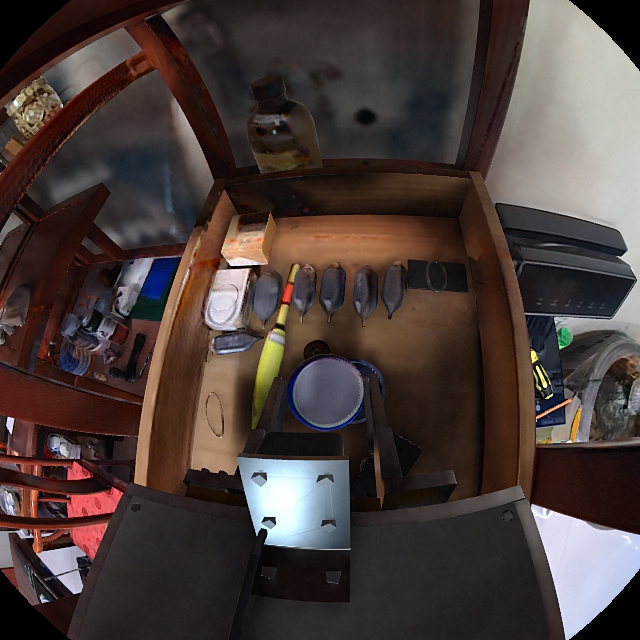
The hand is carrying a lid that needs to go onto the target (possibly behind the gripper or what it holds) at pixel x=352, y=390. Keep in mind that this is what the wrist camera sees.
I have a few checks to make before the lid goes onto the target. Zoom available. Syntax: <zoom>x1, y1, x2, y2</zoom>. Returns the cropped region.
<zoom>270, 290, 450, 470</zoom>
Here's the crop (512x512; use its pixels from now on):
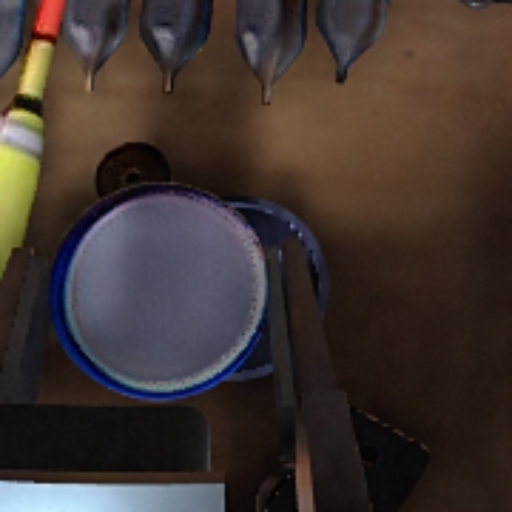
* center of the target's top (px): (233, 286)
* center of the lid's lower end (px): (159, 292)
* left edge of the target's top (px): (139, 289)
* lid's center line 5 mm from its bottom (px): (157, 287)
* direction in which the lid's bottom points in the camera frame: [0.11, 0.46, 0.88]
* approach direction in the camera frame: [0.15, 0.38, 0.91]

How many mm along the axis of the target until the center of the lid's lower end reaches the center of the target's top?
Hard to tell from nearly end-on: roughly 15 to 35 mm. A look from the side would help.
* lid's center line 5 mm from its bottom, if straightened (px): (156, 289)
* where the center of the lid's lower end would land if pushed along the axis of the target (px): (170, 303)

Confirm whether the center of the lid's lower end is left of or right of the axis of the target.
left

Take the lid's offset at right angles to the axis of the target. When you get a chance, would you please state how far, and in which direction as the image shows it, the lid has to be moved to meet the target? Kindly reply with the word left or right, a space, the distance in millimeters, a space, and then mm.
right 15 mm

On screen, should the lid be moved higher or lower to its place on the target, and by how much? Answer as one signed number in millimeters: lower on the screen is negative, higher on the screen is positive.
+4 mm

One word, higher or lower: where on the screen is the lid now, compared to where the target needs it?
lower
